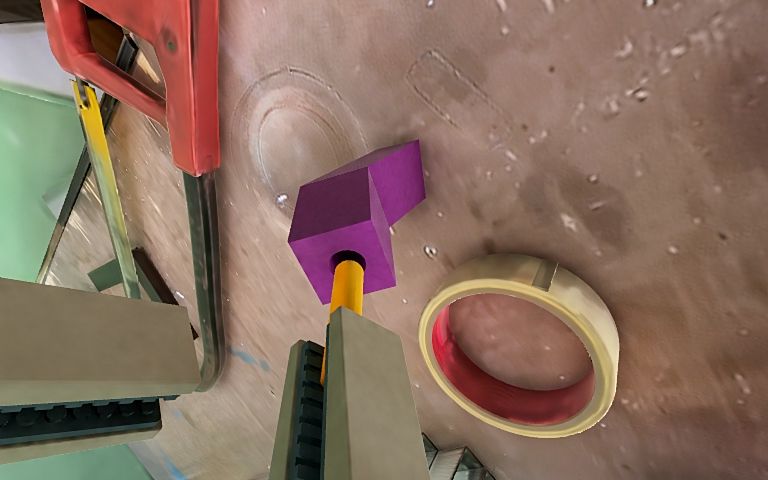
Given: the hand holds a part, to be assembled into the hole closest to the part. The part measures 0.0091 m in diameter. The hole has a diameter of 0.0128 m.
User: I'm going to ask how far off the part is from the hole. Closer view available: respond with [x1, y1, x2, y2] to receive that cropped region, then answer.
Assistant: [310, 230, 420, 340]
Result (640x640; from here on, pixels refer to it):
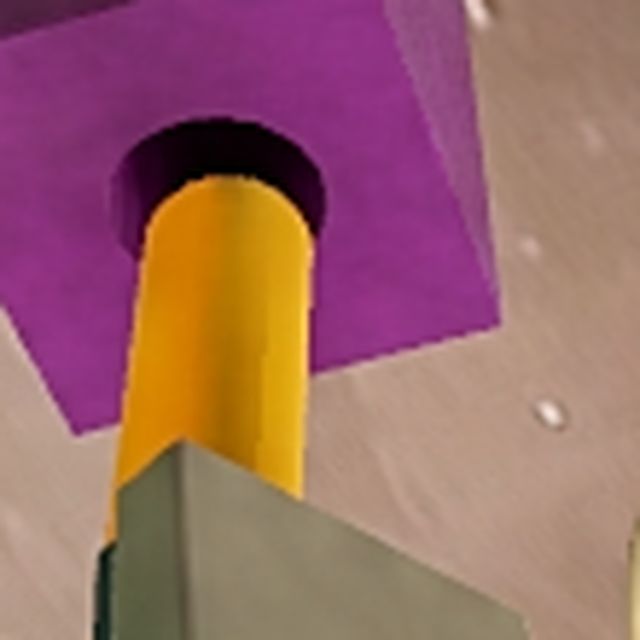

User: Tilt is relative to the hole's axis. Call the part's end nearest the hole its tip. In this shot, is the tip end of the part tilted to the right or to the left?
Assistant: It's tilted to the right.

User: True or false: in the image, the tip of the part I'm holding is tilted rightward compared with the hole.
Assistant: True

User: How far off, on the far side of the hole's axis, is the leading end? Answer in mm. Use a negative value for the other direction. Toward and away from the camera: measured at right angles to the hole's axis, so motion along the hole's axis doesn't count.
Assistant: -3.4

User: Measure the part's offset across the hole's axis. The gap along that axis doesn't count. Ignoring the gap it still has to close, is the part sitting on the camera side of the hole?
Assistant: Yes
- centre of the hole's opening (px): (217, 205)
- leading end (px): (231, 214)
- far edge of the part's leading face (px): (229, 268)
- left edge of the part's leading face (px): (160, 211)
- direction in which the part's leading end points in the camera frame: [-0.02, -0.58, 0.81]
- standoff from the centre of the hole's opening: 4.9 mm
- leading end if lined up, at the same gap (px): (215, 260)
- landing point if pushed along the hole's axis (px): (232, 160)
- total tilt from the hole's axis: 3°
